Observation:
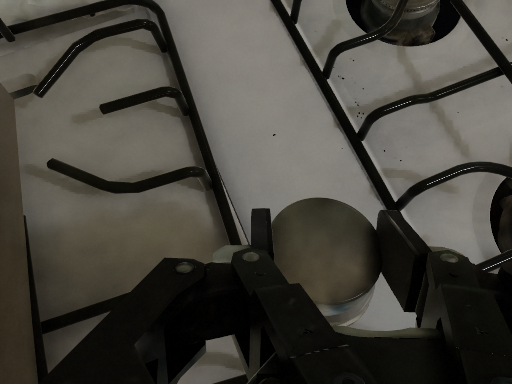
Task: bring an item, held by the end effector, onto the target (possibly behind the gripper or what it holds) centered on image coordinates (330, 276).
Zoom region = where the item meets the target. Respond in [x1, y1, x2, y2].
[190, 140, 420, 370]
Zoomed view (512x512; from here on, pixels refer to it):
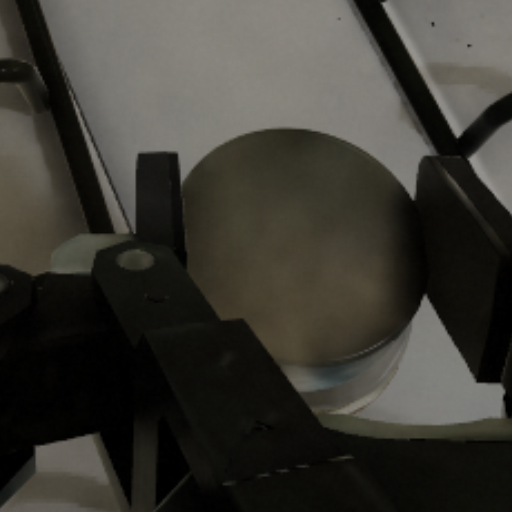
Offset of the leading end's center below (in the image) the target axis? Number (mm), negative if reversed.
-4.0
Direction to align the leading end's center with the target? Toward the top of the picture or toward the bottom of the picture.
Down
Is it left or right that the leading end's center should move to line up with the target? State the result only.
Right
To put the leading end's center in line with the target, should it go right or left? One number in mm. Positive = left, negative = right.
-6.1
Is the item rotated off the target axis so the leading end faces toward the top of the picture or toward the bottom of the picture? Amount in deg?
Down, 12°
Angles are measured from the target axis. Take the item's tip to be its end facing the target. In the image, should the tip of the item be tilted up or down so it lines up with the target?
up
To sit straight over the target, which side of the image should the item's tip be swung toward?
Right
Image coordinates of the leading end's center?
(286, 269)
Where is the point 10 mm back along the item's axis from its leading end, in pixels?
(296, 246)
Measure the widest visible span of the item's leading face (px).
251 px
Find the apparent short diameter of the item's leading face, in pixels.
222 px
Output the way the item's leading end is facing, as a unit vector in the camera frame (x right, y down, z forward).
[-0.05, 0.54, 0.84]
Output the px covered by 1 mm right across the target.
5.2
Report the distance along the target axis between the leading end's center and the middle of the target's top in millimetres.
Hard to tell when looking along the axis: probably 5 to 25 mm. A look from the side would help.
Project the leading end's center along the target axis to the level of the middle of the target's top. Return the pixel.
(279, 282)
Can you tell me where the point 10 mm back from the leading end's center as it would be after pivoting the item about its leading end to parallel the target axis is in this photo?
(292, 257)
